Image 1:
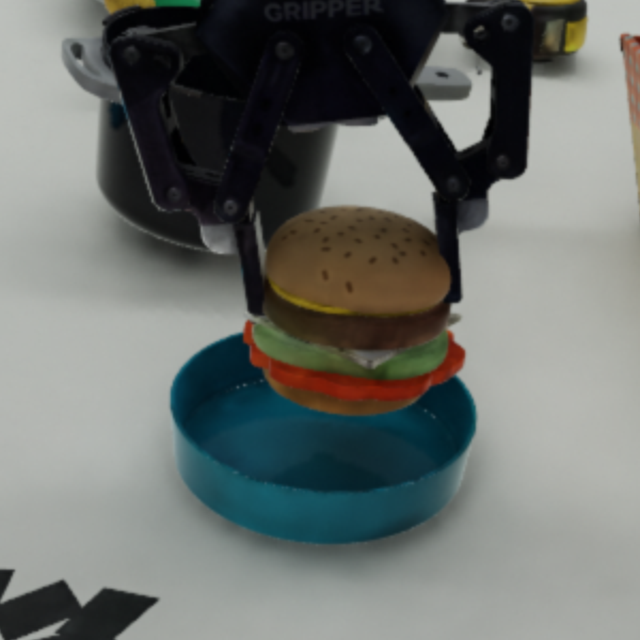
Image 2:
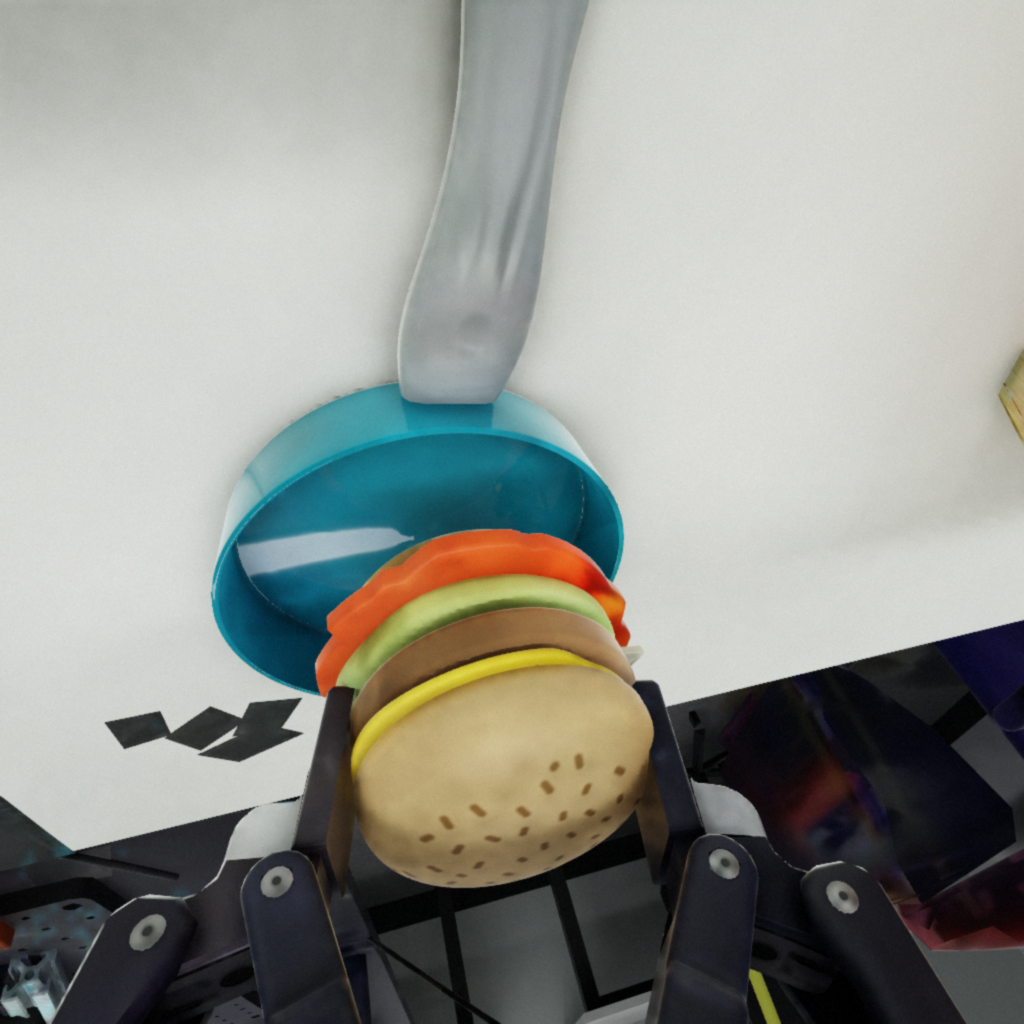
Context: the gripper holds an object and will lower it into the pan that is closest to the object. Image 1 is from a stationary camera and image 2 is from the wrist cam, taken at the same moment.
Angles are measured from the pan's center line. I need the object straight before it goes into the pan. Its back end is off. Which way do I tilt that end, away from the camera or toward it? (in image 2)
Away from the camera.

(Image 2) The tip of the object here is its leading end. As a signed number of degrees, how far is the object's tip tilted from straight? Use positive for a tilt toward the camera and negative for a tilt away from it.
-5.0°

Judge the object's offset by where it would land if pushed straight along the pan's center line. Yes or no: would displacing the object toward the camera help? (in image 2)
No

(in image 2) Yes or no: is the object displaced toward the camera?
Yes

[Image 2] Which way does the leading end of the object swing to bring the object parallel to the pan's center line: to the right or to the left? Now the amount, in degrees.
0.9° right

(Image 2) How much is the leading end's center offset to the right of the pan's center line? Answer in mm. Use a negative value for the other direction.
6.3

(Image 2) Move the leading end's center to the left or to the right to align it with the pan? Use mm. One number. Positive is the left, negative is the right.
6.3
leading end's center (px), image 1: (344, 380)
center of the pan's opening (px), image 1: (326, 401)
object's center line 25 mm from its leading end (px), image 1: (351, 319)
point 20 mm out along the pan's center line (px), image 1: (331, 356)
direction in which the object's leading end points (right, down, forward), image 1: [-0.15, 0.89, 0.43]
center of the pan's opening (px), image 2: (433, 591)
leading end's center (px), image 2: (461, 607)
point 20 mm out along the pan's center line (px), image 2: (446, 651)
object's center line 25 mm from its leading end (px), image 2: (482, 683)
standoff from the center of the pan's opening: 8.8 mm
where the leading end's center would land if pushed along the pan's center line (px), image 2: (454, 583)
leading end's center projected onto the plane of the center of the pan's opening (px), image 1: (342, 399)
